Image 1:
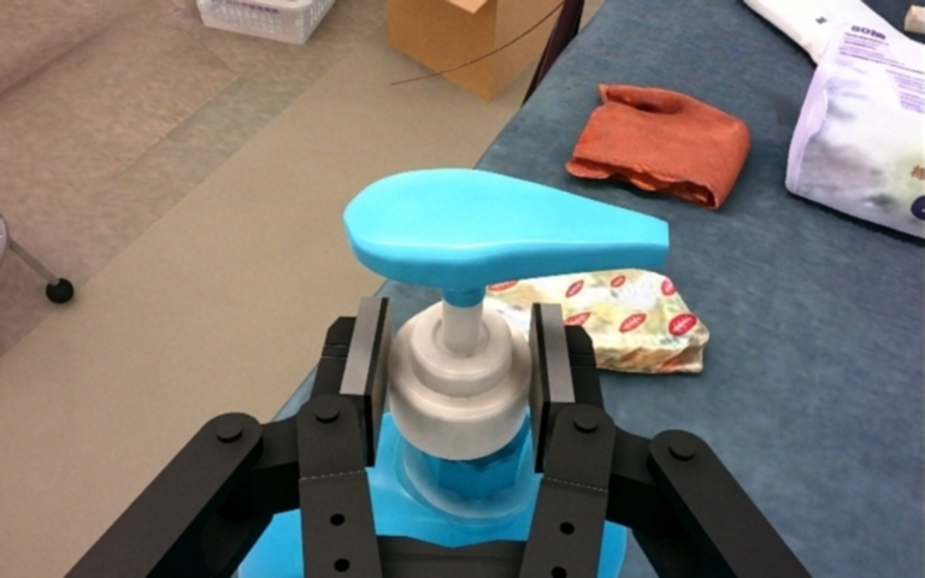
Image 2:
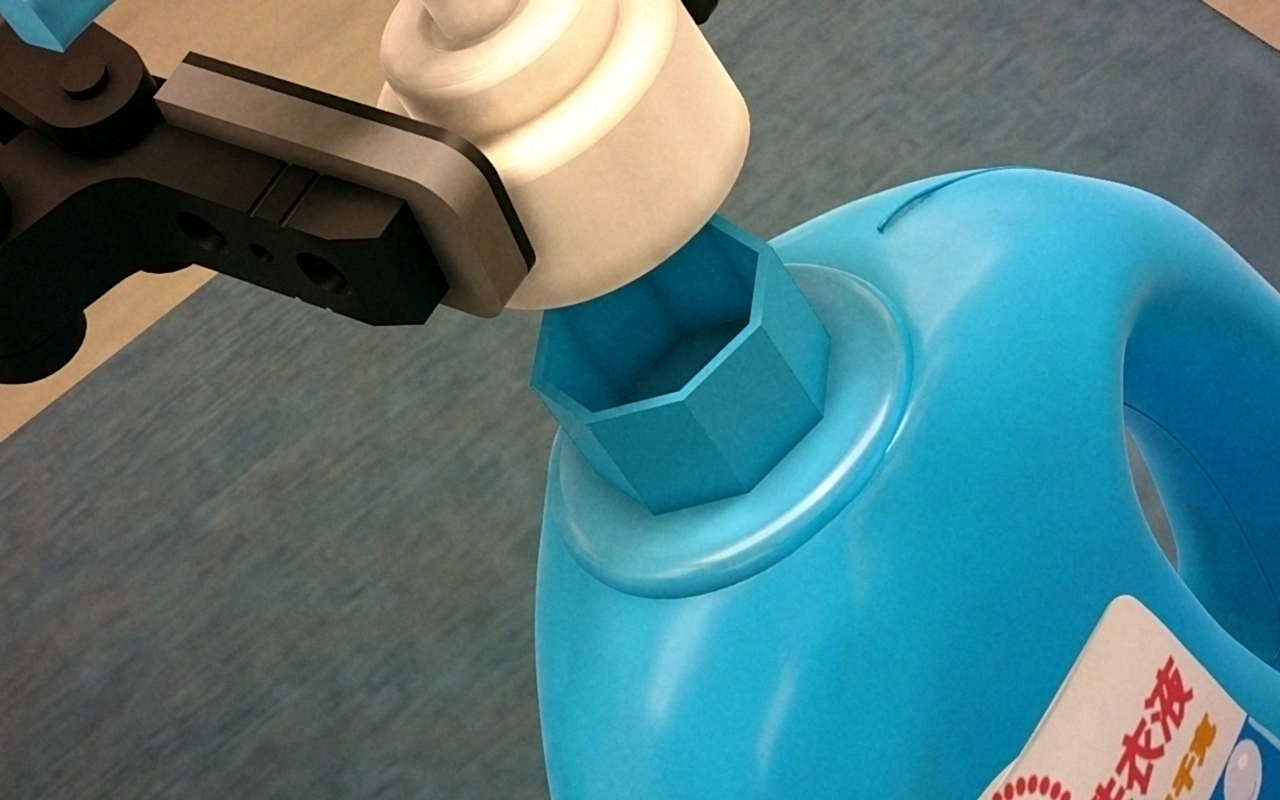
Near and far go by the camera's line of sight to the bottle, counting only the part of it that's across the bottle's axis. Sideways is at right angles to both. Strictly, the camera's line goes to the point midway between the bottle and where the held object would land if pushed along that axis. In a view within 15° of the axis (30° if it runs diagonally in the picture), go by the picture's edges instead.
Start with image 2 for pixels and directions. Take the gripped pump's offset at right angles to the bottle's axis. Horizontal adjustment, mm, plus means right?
-4 mm
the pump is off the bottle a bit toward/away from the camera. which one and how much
away, 5 mm
